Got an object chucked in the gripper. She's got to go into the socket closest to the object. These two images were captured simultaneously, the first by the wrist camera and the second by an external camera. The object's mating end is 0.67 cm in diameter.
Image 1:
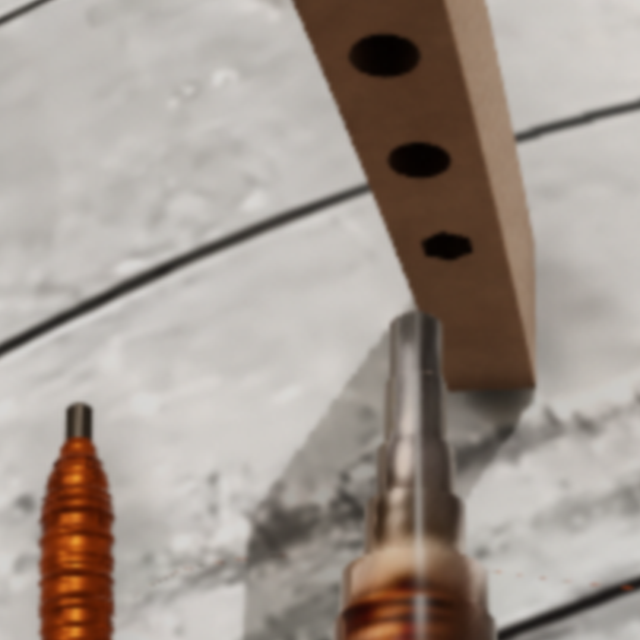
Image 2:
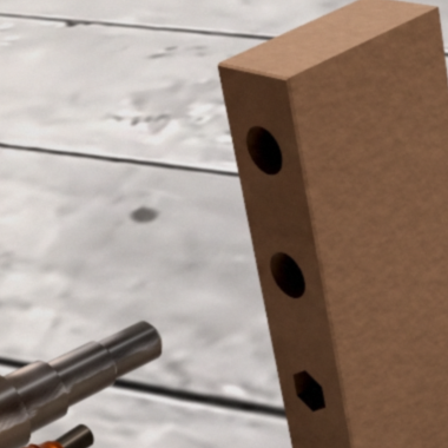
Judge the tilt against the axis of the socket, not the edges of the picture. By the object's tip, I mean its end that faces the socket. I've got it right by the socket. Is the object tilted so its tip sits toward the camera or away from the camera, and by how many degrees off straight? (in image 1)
Tip away from the camera, 5°
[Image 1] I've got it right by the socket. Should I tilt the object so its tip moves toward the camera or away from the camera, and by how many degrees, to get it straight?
Tip toward the camera, 5°
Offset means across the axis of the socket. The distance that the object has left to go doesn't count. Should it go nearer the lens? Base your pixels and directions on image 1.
No
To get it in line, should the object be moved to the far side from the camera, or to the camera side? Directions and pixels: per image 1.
To the far side from the camera, 2.6 mm.
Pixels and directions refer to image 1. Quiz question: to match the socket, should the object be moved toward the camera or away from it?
Away from it
